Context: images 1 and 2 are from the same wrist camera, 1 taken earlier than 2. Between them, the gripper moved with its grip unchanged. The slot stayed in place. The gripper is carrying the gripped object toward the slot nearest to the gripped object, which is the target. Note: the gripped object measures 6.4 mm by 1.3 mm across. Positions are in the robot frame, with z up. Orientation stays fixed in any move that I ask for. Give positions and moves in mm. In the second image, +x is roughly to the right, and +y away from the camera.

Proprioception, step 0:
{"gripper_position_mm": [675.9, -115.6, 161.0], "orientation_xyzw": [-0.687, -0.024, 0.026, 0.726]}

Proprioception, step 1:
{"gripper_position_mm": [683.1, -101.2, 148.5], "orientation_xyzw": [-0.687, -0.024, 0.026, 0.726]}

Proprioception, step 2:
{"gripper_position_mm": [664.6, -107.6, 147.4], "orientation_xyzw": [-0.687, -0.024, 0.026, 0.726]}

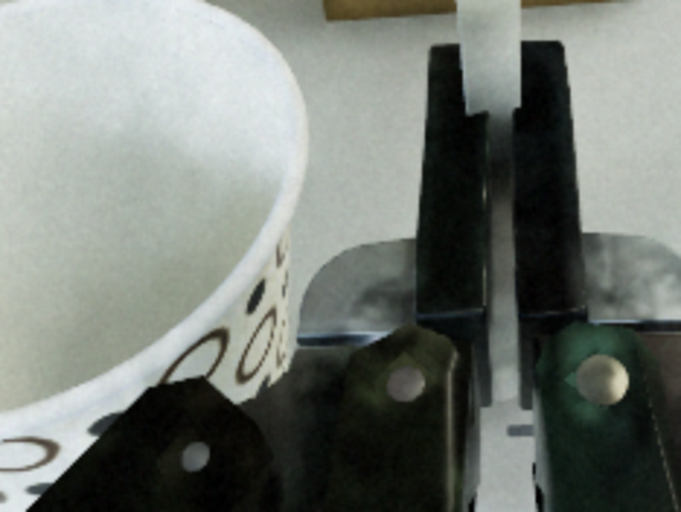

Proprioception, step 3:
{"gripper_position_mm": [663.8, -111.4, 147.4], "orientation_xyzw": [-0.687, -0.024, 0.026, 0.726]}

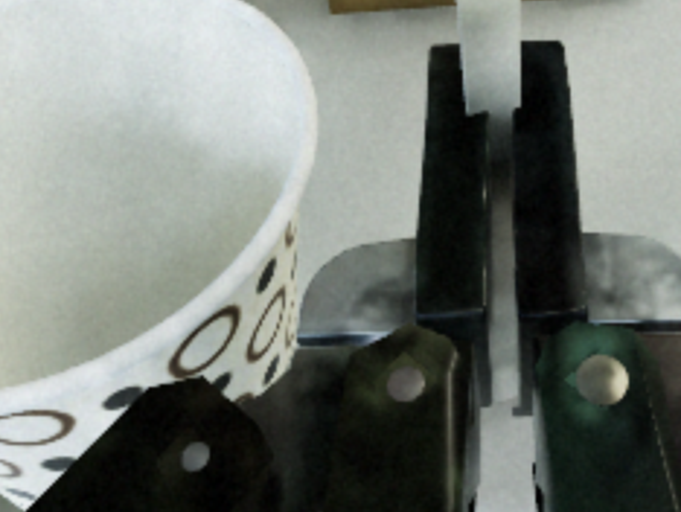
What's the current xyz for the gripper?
[663.8, -111.4, 147.4]
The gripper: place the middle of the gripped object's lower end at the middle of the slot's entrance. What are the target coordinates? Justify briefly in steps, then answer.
Now at [663.8, -111.4, 147.4]
Move by [4.7, -2.5, -0.6]
x: 663.8 + 4.7 = 668.5
y: -111.4 - 2.5 = -113.9
z: 147.4 - 0.6 = 146.8
=> [668.5, -113.9, 146.8]
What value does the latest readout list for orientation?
[-0.687, -0.024, 0.026, 0.726]
